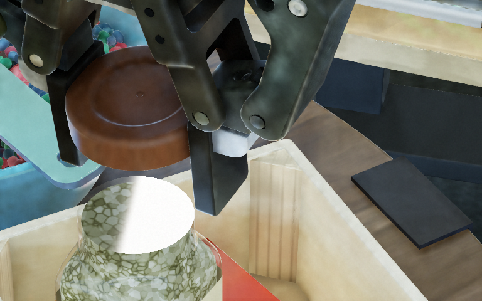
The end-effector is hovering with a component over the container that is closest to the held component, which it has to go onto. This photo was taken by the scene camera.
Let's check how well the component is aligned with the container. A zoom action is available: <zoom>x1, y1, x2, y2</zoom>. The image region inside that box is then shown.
<zoom>0, 31, 270, 301</zoom>
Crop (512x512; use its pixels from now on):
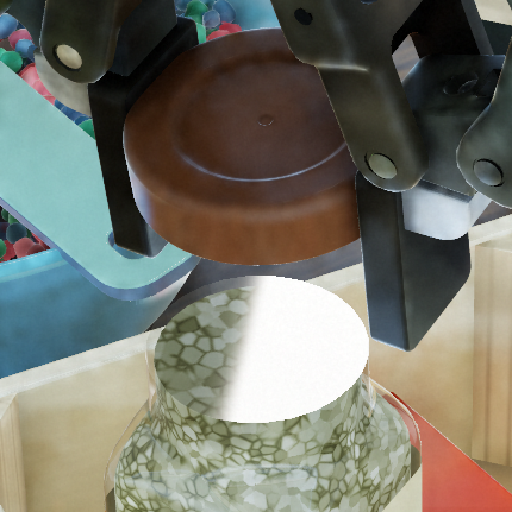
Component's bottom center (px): (273,170)
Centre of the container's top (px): (257,346)
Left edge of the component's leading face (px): (132,184)
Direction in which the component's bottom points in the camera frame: [0.08, 0.73, 0.68]
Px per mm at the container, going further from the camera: 4.0
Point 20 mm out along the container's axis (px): (254,254)
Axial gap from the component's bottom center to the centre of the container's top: 3.57 cm
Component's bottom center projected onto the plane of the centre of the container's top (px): (278,338)
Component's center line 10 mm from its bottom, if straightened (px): (272,120)
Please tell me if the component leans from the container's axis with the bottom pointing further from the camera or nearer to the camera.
Further
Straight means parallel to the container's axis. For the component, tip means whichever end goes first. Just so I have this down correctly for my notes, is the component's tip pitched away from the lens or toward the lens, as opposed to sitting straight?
Away
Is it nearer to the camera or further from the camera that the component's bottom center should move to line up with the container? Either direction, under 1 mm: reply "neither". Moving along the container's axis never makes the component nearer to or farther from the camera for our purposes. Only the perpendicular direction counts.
Nearer
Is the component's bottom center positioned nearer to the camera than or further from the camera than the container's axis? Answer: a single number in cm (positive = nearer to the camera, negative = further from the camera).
-0.19
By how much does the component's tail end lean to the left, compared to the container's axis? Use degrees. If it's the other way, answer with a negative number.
5.3
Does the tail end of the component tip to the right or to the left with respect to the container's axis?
Left
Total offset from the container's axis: 0.40 cm
